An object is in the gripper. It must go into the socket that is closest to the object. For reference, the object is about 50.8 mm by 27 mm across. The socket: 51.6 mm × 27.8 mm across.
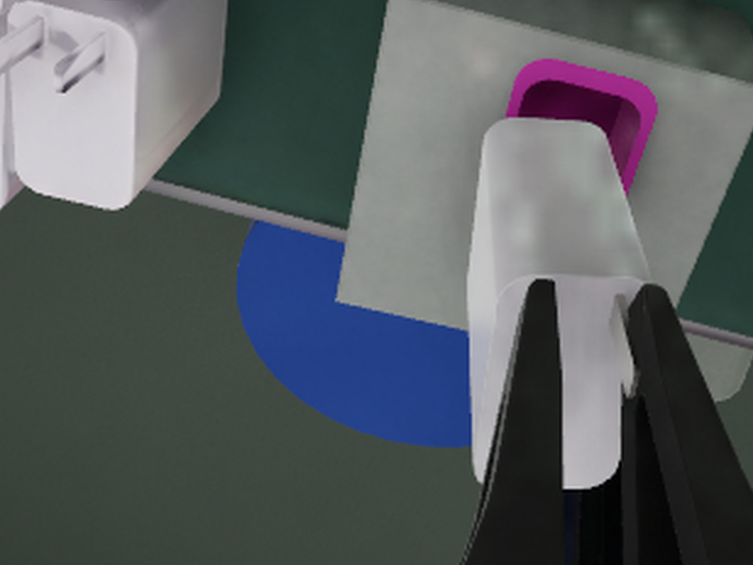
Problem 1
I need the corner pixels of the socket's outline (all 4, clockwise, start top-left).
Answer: [529, 72], [648, 103], [587, 274], [481, 249]
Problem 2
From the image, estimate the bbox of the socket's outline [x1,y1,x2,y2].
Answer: [481, 72, 648, 274]
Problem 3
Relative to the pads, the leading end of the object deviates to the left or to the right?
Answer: Left
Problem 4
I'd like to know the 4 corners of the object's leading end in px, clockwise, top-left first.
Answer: [486, 114], [612, 122], [577, 305], [464, 302]
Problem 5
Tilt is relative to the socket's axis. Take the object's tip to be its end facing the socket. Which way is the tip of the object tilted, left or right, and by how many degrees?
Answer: Left, 10 degrees
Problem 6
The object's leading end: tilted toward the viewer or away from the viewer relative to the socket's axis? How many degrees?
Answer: 1° away
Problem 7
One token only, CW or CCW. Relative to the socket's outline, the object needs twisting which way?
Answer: CW
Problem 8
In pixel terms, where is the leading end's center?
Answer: [535, 216]
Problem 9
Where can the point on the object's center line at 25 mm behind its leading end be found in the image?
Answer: [546, 291]
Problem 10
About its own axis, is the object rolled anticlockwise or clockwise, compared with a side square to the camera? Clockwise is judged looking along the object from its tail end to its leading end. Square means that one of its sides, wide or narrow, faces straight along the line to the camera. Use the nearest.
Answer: Clockwise
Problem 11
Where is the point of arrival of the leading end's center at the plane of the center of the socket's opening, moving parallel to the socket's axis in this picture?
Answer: [539, 181]
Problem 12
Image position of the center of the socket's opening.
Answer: [560, 180]
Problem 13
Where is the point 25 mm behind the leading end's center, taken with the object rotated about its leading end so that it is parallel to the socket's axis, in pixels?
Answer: [525, 292]
